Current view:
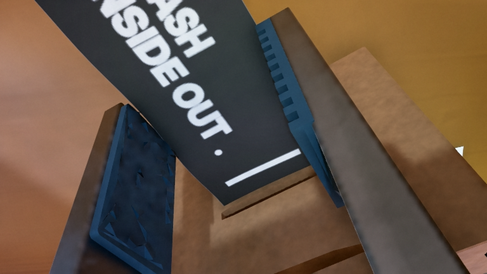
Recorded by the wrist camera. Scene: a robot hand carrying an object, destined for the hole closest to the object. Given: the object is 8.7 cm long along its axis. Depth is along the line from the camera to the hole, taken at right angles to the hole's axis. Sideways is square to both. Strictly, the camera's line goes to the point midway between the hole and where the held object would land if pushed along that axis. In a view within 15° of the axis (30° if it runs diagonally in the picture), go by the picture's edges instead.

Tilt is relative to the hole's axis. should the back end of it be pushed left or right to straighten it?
left

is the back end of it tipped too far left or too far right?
right

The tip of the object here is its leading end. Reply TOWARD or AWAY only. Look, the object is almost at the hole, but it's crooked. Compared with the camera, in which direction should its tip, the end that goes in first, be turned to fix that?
AWAY
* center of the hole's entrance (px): (274, 190)
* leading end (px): (274, 182)
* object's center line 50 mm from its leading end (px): (191, 69)
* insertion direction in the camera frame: [0.49, 0.62, 0.62]
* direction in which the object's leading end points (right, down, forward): [0.47, 0.66, 0.59]
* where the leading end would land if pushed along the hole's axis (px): (278, 188)
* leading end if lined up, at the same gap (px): (269, 184)
